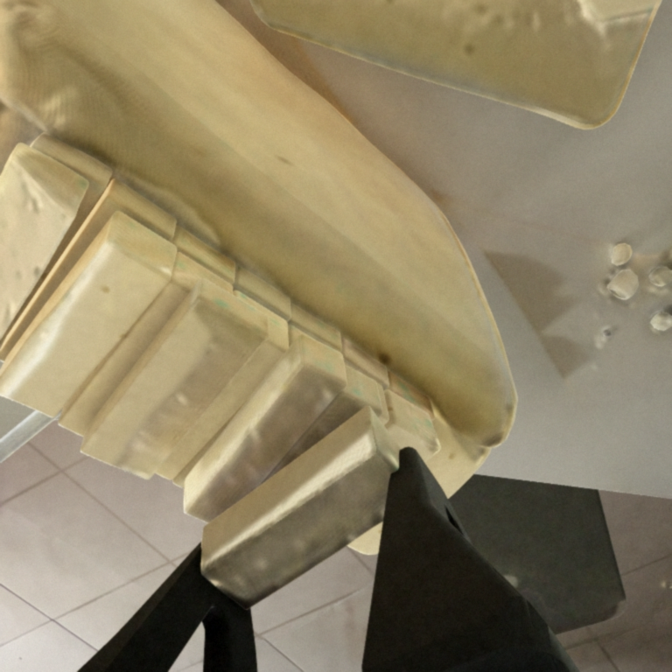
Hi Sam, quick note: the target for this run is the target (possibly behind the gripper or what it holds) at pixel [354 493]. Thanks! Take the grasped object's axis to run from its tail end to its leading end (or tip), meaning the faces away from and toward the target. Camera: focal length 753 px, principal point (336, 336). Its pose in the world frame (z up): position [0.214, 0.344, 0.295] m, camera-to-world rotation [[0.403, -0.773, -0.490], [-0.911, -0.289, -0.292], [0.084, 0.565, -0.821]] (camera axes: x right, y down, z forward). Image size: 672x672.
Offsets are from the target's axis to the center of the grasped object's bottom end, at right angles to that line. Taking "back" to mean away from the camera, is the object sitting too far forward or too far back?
too far forward
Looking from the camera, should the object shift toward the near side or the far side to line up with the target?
Far side
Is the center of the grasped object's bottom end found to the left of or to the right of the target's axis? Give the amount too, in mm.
left, 12 mm
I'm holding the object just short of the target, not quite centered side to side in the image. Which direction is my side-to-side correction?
Rightward.
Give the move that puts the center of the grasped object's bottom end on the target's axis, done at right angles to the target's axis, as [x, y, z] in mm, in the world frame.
[-14.0, -21.0, 0.0]
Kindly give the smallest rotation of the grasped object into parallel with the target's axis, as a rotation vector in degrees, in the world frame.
[0, 2, 0]
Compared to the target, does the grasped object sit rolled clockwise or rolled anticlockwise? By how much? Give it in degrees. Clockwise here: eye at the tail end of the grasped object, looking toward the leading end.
clockwise, 7°
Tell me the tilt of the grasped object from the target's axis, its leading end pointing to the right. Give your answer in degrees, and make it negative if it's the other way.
1
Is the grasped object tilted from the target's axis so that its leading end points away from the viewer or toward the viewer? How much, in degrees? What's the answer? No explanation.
toward, 1°
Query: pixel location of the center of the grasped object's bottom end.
(301, 491)
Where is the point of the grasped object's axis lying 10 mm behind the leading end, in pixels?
(303, 528)
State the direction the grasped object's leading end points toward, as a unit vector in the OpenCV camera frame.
[-0.07, -0.58, 0.81]
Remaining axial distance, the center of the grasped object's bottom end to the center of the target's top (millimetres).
19 mm
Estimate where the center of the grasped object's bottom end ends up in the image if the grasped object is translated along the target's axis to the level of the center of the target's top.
(298, 432)
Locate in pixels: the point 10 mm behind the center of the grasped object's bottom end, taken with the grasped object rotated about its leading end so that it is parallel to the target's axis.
(304, 528)
